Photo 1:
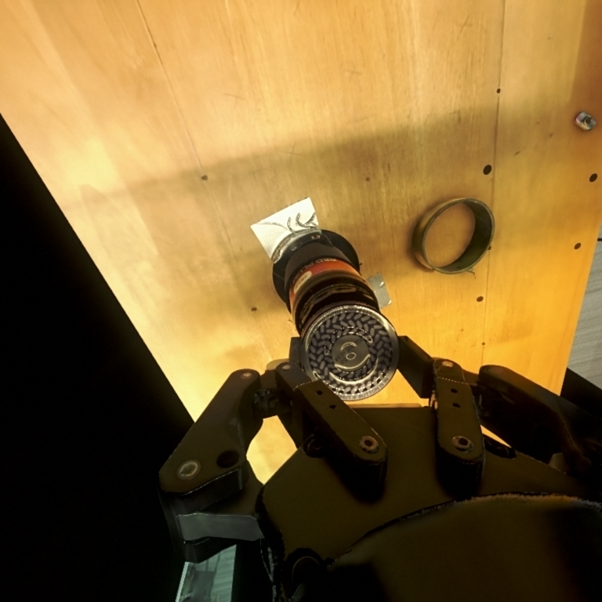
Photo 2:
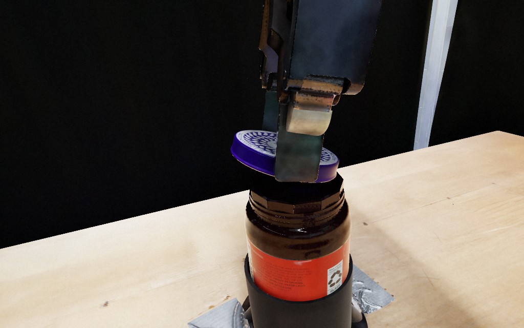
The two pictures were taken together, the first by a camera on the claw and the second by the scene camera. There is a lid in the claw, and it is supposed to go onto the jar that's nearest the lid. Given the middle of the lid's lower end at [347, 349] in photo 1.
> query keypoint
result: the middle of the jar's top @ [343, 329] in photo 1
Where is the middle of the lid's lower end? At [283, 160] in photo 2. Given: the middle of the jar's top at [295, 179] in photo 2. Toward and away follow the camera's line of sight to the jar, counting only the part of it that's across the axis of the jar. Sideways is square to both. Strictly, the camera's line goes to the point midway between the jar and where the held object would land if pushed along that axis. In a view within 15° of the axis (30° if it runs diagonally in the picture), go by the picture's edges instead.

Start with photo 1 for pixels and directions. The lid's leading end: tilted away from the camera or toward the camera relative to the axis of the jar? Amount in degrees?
away, 17°
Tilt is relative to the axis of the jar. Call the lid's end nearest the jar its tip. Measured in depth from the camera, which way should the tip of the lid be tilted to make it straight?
Toward the camera
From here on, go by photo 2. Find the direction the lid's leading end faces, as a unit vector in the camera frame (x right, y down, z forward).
[-0.21, 0.93, 0.31]
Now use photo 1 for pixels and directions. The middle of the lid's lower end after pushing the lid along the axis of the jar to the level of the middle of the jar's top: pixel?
[342, 338]
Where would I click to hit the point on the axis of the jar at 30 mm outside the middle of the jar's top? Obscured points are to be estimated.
[355, 354]
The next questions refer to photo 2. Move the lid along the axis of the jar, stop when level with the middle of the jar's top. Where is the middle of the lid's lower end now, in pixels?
[284, 180]
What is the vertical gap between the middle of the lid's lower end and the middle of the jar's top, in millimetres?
14.2 mm
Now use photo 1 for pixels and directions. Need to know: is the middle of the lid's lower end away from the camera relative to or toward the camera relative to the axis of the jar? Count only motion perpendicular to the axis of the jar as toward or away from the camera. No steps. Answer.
away
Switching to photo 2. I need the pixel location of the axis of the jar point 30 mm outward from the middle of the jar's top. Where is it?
[293, 134]
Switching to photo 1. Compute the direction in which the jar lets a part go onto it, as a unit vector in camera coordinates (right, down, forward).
[-0.08, -0.39, 0.92]
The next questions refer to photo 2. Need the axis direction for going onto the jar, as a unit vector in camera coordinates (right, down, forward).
[0.08, 0.91, 0.41]
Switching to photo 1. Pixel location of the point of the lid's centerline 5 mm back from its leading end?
[349, 351]
